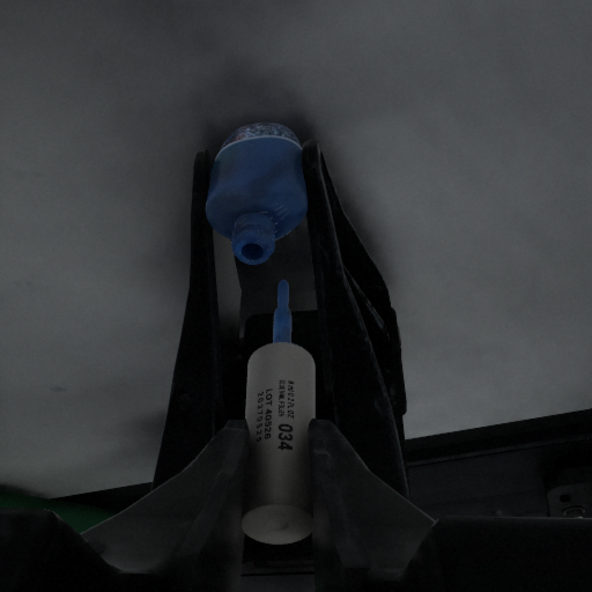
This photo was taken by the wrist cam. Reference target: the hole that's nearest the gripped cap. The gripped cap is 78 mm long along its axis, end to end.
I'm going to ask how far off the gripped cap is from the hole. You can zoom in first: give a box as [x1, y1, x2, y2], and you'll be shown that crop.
[180, 200, 360, 380]
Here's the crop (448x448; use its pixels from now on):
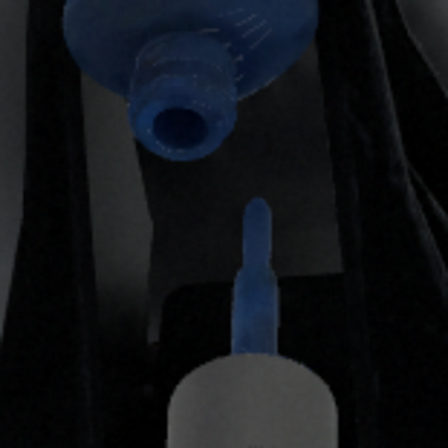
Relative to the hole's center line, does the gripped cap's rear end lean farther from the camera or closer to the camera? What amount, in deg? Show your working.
If it were straight, the gripped cap would be seen about 46° from end-on
It's seen about 38° from end-on
Its rear end leans 46 - 38 = 8° closer to the camera, so its leading end points farther from the camera
So: 8° closer
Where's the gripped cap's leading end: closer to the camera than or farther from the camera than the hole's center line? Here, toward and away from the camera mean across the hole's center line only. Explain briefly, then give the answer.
Leading end at [257, 201], hole at [180, 128]
Gap along the axis ≈ 5.8 mm
Pushed straight in, it lands at [258, 167]
Its miss has a component of 33.9 px farther from the camera
Scale that way ≈ 6.15 px/mm
Offset = 33.9 / 6.15 = 5.5 mm
So: Farther
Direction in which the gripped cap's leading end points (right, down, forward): [0.00, -0.63, 0.77]
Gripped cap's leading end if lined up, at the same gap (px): [177, 163]
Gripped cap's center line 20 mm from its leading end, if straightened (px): [254, 334]
